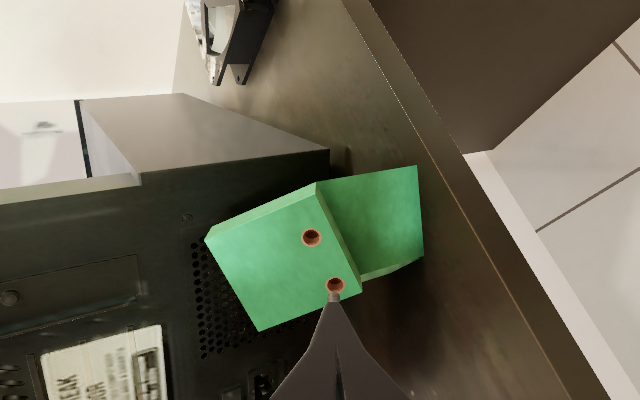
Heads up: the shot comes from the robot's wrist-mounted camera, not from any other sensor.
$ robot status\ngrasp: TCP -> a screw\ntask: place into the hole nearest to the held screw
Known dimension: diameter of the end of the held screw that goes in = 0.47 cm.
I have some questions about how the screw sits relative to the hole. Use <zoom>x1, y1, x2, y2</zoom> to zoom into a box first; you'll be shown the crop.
<zoom>280, 200, 380, 300</zoom>
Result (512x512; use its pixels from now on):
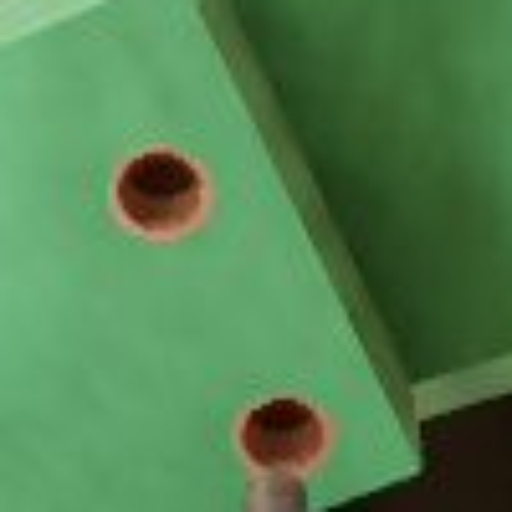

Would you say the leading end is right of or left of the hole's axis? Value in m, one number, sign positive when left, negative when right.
0.001

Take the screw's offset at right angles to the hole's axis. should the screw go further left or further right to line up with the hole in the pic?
further right

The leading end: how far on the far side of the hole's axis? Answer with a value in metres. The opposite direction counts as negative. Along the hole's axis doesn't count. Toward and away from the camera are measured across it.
-0.006

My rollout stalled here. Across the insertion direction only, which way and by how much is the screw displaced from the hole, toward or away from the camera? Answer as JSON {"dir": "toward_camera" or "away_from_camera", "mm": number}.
{"dir": "toward_camera", "mm": 6}

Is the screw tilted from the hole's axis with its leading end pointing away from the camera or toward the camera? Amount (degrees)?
Can't tell exactly from this view: probably between 42° toward and 4° toward. A closer look or another angle would help.
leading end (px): [274, 491]
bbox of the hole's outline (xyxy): [242, 400, 323, 471]
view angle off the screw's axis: 41°
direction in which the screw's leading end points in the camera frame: [0.00, -0.48, 0.87]
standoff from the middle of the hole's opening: 0.017 m
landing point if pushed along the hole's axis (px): [270, 371]
